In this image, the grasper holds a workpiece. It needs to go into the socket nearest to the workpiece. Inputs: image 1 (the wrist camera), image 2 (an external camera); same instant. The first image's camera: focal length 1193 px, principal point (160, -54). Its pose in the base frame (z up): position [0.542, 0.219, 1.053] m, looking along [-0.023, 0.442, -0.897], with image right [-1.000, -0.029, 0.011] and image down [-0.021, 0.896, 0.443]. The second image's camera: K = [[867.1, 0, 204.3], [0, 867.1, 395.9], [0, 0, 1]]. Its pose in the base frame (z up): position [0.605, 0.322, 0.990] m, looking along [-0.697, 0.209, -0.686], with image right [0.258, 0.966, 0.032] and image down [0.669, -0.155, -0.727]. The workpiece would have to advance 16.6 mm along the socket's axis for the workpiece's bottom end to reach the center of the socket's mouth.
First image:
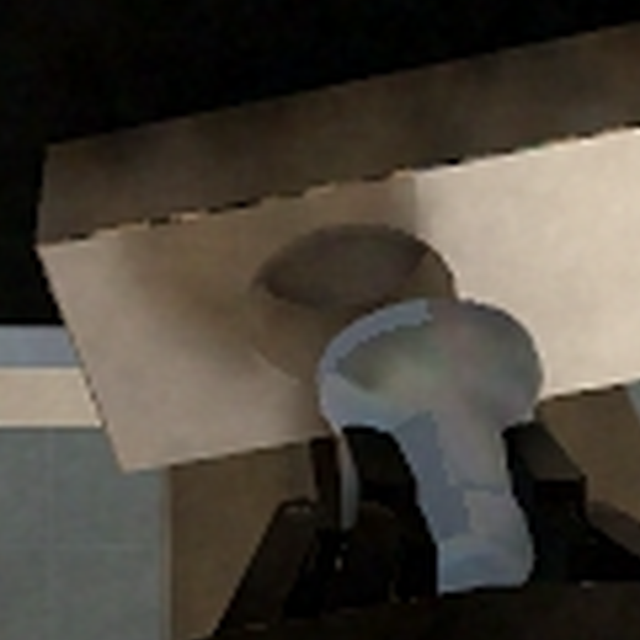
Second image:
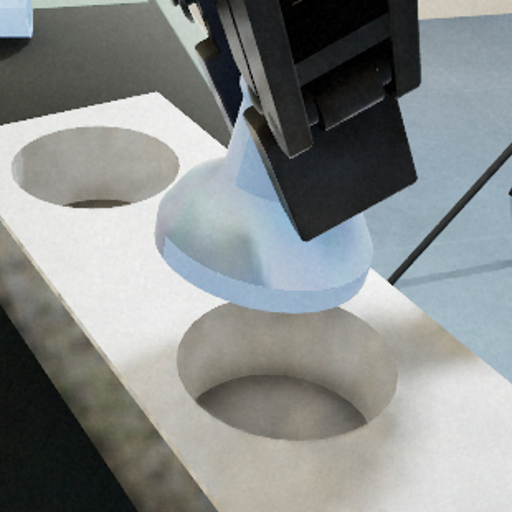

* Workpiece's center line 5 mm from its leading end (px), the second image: (267, 221)
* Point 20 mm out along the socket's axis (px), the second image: (299, 262)
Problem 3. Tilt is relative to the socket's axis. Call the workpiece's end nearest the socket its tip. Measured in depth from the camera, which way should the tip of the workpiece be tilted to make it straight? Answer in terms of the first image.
Away from the camera
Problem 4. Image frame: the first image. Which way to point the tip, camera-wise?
Away from the camera.
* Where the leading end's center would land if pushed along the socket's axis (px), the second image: (253, 328)
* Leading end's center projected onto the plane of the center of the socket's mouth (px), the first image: (406, 296)
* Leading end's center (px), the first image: (426, 369)
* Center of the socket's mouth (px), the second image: (286, 360)
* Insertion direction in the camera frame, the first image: [-0.01, -0.44, 0.90]
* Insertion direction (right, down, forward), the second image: [-0.03, 0.73, 0.69]
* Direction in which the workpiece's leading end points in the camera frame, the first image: [-0.02, -0.57, 0.82]
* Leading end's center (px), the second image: (261, 248)
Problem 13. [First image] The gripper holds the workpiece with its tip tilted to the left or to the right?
The tip is tilted to the right.
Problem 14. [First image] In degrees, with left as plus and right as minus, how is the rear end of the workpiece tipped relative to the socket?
+2°
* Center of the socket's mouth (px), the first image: (350, 308)
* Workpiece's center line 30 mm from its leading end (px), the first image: (469, 553)
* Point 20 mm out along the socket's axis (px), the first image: (369, 397)
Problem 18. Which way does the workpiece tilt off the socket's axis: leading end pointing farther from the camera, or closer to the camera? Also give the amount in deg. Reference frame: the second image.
Closer, 4 degrees
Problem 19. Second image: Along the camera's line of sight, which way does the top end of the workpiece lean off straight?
Away from the camera
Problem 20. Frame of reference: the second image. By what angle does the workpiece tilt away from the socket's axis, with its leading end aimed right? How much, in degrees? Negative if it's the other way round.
-8
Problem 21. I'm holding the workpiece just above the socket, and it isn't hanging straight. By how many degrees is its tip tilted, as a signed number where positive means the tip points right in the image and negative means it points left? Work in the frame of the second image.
-8°
